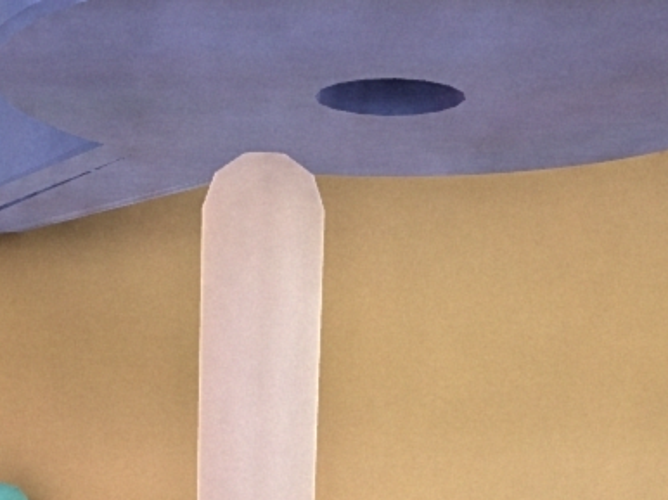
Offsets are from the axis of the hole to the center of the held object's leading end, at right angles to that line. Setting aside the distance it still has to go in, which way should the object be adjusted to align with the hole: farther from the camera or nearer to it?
Farther
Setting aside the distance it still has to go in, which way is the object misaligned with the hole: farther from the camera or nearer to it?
Nearer
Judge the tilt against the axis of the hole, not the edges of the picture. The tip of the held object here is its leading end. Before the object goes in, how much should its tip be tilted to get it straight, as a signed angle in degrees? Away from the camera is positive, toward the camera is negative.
+6°
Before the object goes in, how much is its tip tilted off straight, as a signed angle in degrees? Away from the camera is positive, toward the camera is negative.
-6°
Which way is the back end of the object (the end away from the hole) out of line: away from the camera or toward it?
Away from the camera
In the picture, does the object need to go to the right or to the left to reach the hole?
It needs to go to the right.
